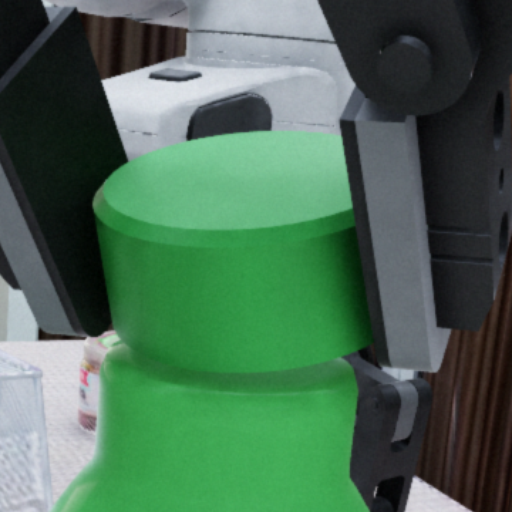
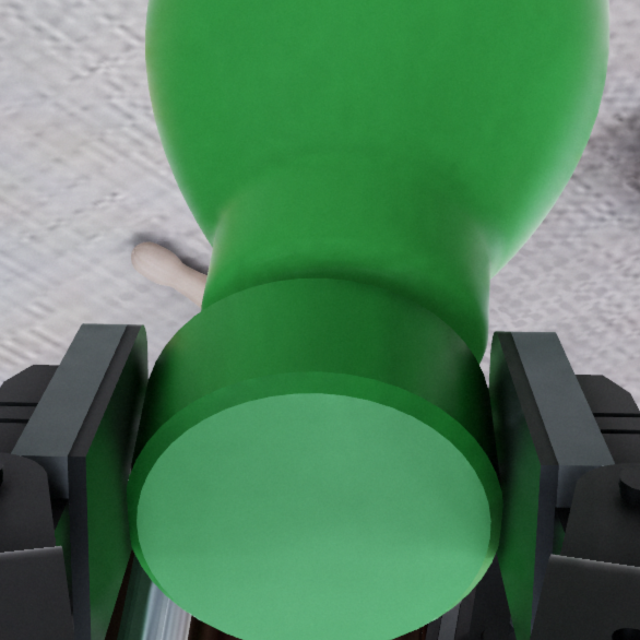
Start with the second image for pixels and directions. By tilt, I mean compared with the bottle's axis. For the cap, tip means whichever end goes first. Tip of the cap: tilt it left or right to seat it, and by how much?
Right by 3°

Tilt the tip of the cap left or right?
Right

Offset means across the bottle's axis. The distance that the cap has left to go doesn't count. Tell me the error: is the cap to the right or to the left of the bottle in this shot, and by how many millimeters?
To the left, 1.7 millimeters

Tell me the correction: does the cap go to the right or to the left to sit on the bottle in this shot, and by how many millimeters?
To the right, 1.7 millimeters

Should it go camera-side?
Yes.

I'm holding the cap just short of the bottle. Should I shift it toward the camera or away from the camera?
I should shift it toward the camera.

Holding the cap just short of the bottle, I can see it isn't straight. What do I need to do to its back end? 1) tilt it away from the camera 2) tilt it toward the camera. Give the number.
1

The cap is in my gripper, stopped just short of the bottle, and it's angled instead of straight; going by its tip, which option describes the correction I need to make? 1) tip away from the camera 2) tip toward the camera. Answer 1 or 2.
2
